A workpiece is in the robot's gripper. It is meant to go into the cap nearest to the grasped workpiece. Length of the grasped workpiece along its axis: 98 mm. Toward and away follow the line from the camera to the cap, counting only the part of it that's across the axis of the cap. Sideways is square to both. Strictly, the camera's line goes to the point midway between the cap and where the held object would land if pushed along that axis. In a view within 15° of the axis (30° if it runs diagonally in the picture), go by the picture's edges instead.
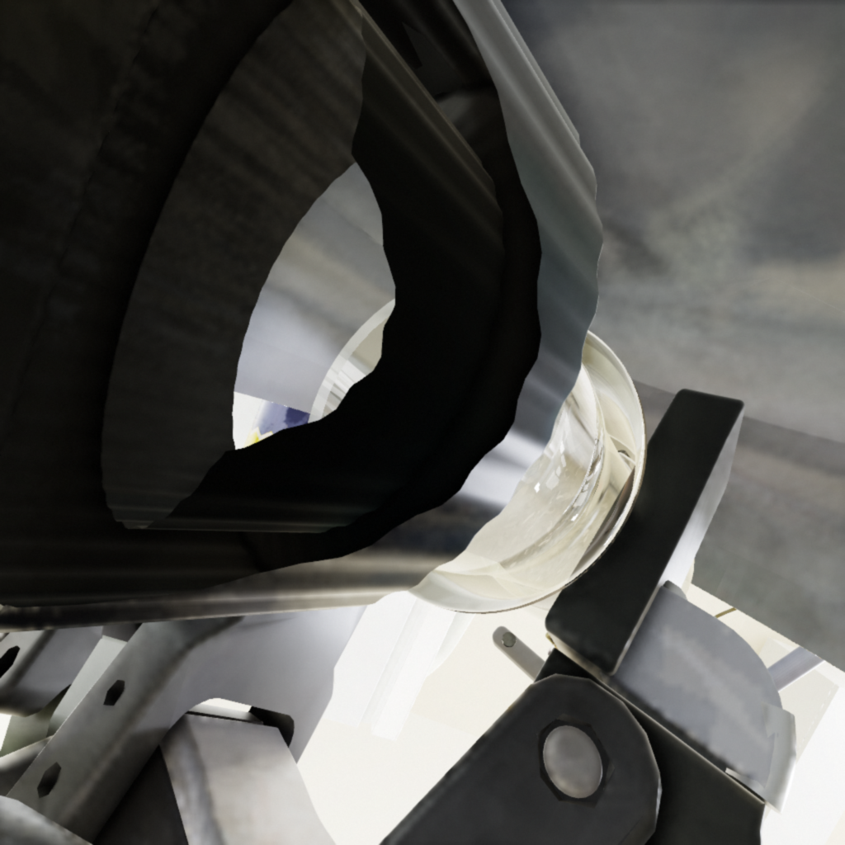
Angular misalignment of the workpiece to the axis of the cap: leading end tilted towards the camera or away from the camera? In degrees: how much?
0 degrees
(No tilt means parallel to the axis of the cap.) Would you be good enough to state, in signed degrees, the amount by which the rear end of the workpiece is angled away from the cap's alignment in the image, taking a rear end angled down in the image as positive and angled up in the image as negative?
+12°
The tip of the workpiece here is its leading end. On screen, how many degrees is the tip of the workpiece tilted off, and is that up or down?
12°, up
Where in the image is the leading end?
[411, 396]
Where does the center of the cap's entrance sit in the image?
[342, 335]
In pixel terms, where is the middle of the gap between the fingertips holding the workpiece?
[578, 394]
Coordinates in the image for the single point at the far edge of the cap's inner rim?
[260, 303]
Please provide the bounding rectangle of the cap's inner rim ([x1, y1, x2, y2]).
[236, 119, 553, 567]
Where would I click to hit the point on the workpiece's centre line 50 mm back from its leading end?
[552, 507]
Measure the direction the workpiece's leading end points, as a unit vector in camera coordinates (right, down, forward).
[-0.55, -0.40, -0.74]
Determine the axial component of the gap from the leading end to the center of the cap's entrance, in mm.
11 mm
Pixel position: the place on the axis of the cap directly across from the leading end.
[419, 372]
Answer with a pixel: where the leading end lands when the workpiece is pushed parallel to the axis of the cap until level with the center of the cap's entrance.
[332, 363]
